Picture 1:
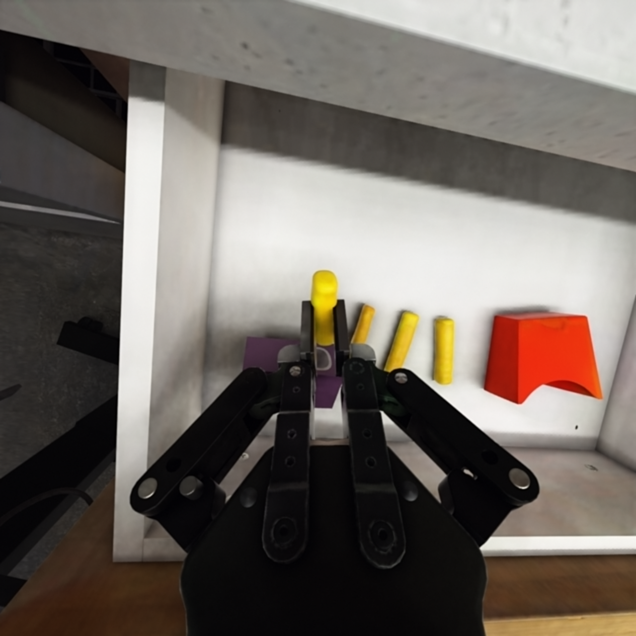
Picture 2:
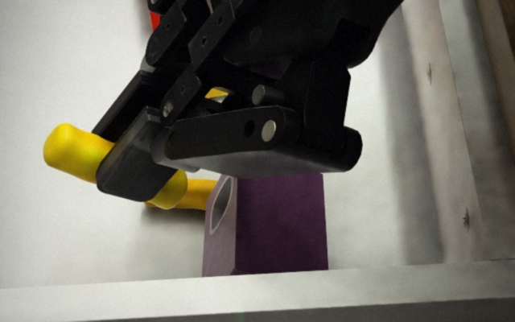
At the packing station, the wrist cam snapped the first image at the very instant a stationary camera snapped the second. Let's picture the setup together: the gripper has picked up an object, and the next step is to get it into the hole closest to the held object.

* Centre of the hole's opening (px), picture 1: (316, 357)
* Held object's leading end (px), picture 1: (324, 338)
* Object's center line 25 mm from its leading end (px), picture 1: (324, 312)
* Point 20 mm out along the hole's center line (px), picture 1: (322, 334)
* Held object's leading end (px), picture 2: (179, 190)
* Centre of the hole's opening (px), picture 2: (221, 203)
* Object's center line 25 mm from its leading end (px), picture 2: (120, 168)
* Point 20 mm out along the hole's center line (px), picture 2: (167, 185)
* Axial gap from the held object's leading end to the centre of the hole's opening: 14.7 mm
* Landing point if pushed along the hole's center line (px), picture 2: (217, 204)
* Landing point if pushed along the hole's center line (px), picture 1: (319, 354)
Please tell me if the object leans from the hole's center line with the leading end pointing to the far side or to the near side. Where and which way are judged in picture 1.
Far side
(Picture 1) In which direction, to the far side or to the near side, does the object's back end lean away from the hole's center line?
Near side
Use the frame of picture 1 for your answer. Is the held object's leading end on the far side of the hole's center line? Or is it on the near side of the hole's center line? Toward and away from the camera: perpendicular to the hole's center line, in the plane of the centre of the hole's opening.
Far side
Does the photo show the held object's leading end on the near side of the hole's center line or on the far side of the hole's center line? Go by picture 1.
Far side
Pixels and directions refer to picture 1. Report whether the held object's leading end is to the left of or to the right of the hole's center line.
Right
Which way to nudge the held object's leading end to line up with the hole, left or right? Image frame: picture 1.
Left
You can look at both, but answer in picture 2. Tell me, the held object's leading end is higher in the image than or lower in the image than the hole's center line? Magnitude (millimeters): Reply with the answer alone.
0.6 mm lower
